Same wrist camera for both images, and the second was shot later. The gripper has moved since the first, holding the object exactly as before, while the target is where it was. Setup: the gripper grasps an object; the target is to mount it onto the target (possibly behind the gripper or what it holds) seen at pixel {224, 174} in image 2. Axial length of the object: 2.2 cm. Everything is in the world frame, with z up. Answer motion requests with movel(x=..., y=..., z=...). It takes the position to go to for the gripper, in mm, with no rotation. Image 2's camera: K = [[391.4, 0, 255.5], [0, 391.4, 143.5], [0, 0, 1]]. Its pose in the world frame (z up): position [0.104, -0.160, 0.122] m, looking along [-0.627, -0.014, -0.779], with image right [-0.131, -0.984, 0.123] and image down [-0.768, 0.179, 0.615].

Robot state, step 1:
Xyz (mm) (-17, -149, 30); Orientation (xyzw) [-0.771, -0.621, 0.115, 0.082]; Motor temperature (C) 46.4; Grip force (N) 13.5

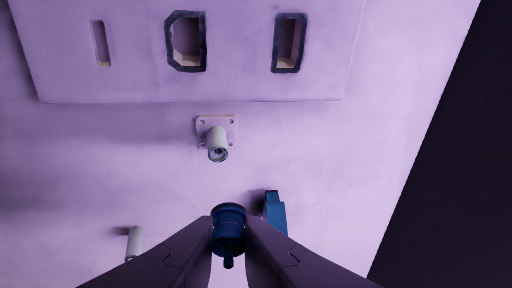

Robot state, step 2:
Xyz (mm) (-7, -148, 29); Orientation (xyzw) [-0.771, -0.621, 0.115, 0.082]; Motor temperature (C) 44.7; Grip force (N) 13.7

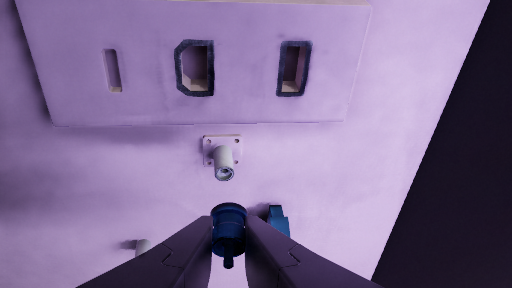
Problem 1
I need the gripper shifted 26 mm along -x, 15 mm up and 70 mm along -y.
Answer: movel(x=-33, y=-218, z=44)
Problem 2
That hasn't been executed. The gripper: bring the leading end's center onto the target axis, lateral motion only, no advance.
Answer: movel(x=-10, y=-147, z=29)
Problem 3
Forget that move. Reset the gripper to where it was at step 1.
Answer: movel(x=-17, y=-149, z=30)
